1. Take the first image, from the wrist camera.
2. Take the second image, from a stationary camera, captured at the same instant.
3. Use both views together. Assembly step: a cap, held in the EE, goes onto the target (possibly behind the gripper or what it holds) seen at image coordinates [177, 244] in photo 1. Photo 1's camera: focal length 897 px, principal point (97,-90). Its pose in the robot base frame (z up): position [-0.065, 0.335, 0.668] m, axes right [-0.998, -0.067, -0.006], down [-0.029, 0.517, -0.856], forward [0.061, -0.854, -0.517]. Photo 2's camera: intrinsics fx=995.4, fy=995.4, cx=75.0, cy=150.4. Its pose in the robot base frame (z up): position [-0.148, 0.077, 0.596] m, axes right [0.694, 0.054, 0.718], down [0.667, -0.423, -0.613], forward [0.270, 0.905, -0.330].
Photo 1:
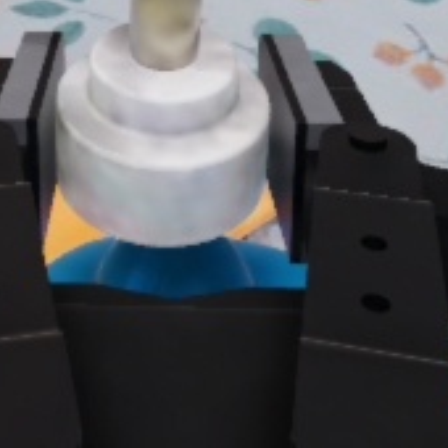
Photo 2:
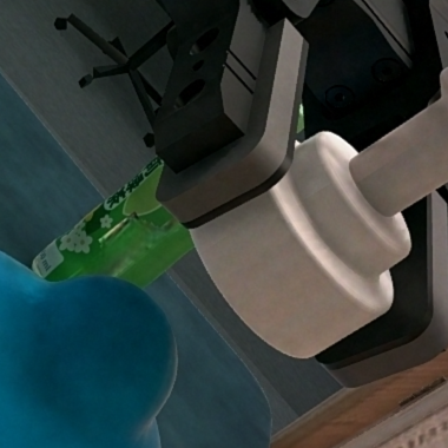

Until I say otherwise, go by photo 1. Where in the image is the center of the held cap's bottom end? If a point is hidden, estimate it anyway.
(159,171)

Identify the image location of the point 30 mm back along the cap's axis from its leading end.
(165,22)

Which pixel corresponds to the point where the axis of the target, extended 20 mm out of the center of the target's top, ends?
(182,167)

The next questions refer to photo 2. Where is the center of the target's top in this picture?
(155,311)

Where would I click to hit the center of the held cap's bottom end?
(251,265)

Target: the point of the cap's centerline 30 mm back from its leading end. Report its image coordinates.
(398,170)

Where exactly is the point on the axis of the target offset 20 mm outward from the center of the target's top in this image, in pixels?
(242,246)

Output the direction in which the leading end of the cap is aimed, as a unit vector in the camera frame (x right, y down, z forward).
[-0.70, 0.56, 0.44]

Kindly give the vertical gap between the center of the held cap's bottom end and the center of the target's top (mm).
18.6 mm

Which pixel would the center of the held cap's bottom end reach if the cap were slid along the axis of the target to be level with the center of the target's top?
(170,325)

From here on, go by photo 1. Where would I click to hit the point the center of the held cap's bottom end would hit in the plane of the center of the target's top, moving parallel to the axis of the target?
(156,243)

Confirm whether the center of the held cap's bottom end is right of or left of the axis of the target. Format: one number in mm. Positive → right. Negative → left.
-3.9

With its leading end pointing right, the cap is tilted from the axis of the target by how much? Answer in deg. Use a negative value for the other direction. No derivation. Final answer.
0

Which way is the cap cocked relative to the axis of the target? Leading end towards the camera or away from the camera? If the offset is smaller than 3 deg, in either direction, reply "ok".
Towards

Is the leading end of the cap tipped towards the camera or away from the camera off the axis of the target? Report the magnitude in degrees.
Towards, 7 deg

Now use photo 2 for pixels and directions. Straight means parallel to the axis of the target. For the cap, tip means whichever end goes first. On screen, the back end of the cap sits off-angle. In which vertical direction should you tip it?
Up

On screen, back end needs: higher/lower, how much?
Higher, 3°
